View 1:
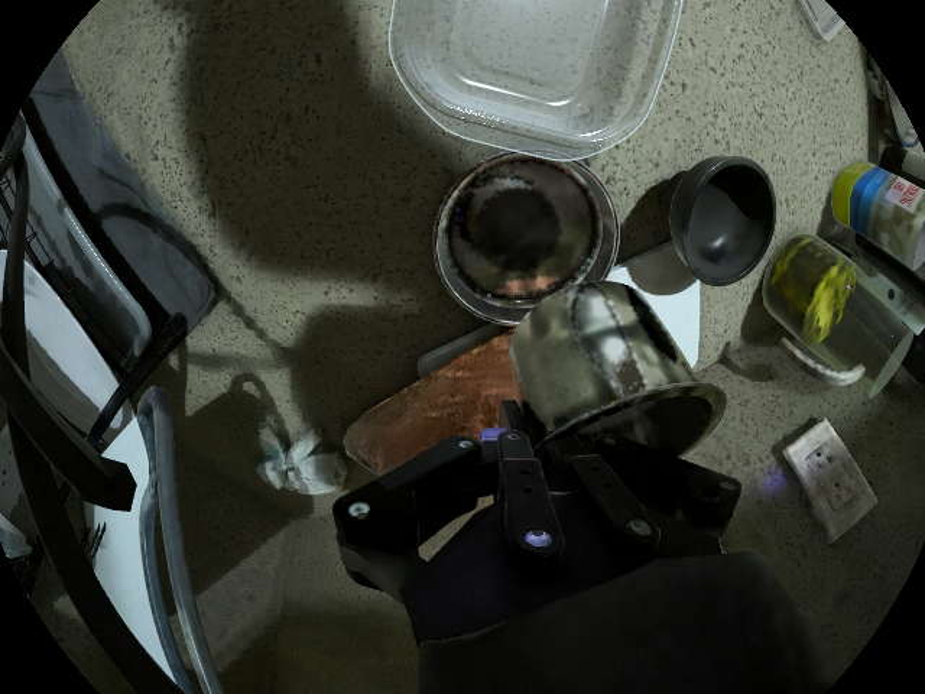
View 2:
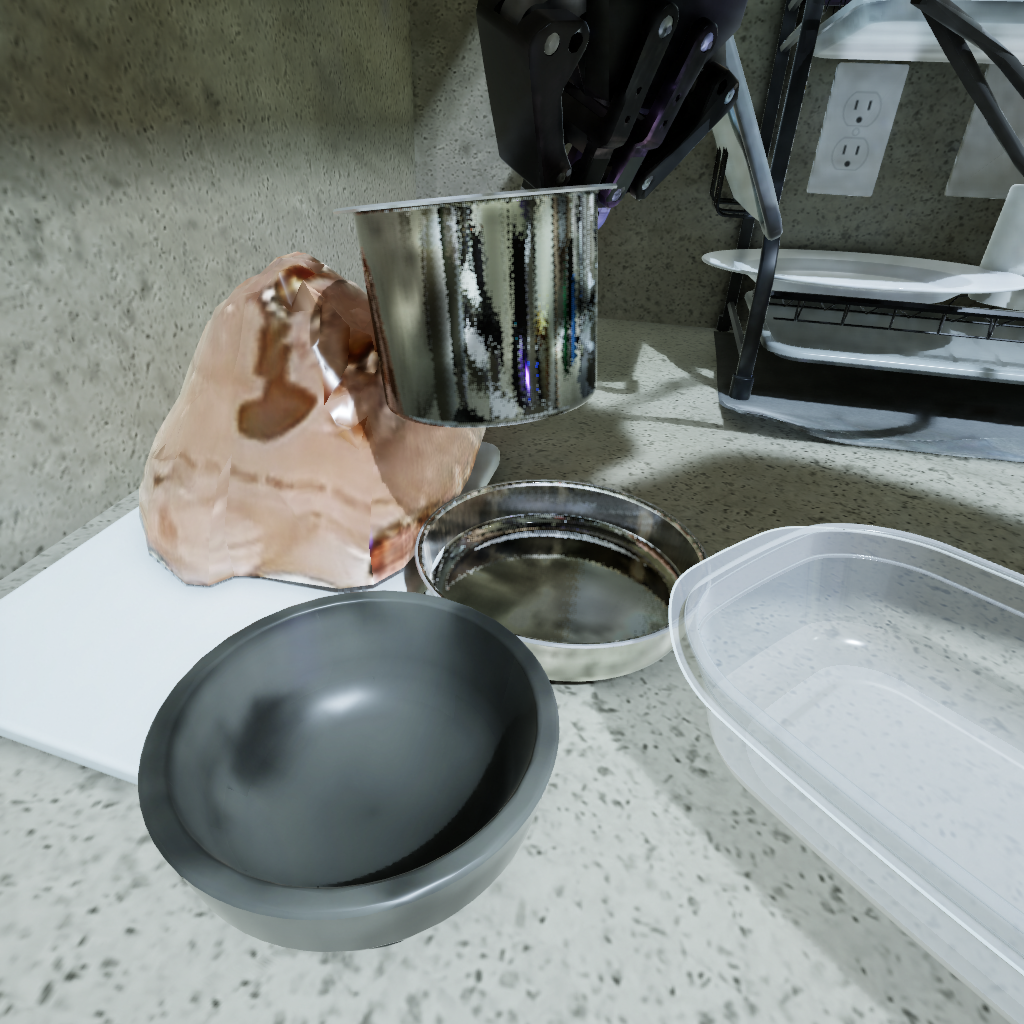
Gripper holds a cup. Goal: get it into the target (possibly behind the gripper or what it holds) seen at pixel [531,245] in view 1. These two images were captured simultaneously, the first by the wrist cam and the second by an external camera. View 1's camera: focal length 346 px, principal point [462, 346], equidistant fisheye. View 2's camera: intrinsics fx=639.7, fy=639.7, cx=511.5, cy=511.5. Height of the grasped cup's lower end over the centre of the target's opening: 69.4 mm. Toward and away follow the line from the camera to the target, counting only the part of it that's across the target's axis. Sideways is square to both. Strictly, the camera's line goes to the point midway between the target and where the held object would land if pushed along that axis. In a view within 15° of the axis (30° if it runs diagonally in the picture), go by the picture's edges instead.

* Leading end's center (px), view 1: [582, 339]
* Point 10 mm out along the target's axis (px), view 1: [534, 251]
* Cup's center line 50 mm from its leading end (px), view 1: [610, 411]
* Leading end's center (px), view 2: [492, 397]
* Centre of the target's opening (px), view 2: [562, 547]
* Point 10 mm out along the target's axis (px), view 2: [563, 528]
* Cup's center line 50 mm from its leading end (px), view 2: [482, 269]
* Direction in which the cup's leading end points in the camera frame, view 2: [0.06, 0.90, 0.43]
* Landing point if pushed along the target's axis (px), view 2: [488, 537]
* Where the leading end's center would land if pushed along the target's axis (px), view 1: [551, 283]
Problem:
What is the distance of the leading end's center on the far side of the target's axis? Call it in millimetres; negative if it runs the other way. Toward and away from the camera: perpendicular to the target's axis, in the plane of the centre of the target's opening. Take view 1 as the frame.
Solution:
34.9
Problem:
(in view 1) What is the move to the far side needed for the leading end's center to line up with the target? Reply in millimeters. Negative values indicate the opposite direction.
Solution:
-34.9
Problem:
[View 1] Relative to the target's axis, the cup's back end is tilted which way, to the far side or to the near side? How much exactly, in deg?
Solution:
Far side, 7°
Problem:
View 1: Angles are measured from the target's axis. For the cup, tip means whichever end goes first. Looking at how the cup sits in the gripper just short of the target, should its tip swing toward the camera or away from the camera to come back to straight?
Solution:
Its tip should swing 7° away from the camera.
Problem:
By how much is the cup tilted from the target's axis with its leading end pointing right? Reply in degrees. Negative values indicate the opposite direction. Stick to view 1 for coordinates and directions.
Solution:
4
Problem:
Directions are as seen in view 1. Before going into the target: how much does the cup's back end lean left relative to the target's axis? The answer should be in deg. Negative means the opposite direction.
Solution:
4
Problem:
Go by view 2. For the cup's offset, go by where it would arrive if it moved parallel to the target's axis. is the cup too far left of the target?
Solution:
yes
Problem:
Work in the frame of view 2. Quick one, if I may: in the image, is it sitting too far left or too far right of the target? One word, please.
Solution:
left
